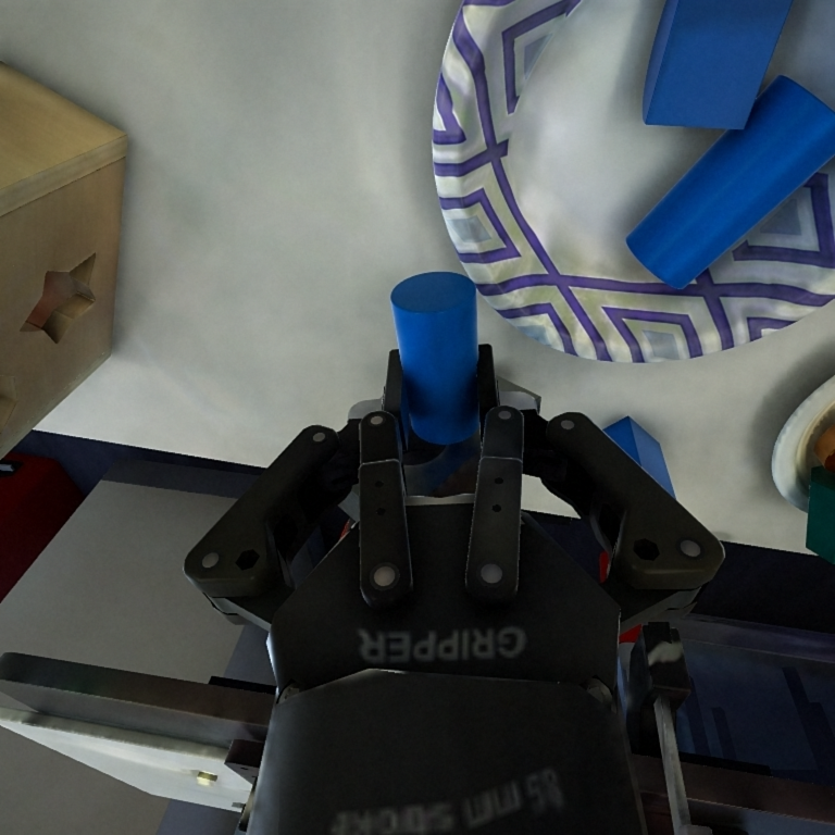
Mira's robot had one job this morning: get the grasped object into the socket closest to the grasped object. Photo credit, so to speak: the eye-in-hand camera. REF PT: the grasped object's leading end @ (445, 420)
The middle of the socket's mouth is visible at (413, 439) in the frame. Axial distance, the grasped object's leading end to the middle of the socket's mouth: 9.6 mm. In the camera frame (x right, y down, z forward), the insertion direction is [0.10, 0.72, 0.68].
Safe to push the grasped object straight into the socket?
Not yet. Move the grasped object 14.9 mm left. Then guide it straight in.

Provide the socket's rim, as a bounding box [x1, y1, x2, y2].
[379, 415, 447, 465]

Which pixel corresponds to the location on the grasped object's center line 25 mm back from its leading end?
(441, 372)

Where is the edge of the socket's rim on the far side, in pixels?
(411, 415)

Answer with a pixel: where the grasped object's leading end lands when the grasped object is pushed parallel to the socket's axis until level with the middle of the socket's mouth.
(447, 435)

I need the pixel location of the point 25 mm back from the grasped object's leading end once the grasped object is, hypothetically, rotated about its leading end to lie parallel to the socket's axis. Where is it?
(442, 373)

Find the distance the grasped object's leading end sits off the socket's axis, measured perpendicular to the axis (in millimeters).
14.9
